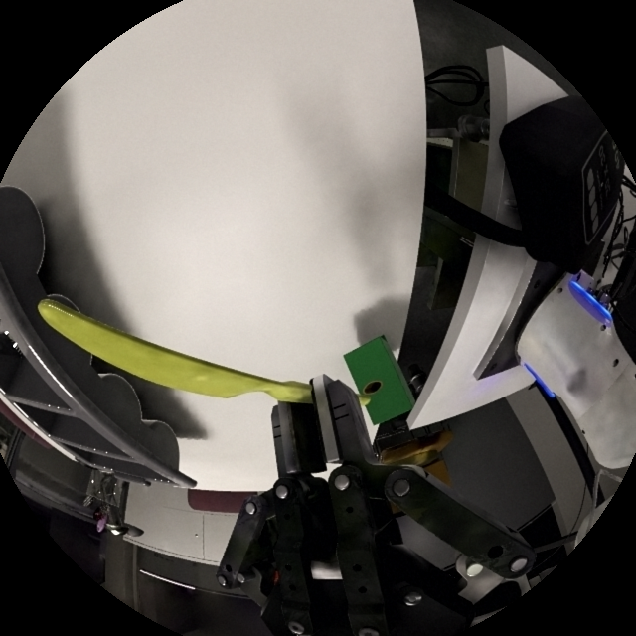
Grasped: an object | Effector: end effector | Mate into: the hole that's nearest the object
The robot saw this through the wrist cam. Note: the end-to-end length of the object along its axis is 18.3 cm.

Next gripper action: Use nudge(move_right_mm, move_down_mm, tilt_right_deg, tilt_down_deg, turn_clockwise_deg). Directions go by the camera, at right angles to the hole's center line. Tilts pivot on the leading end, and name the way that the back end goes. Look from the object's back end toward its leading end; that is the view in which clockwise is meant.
nudge(-0.1, -8.9, 3, 9, 0)
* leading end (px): [364, 401]
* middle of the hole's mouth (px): [372, 387]
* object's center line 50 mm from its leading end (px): [338, 398]
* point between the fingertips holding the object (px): [311, 391]
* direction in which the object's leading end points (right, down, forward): [0.47, 0.35, 0.81]

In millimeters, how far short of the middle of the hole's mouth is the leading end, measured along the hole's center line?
Hard to tell from nearly end-on: about 13 to 35 mm. A side view would help.
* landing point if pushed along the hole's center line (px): [372, 397]
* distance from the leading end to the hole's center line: 8.9 mm
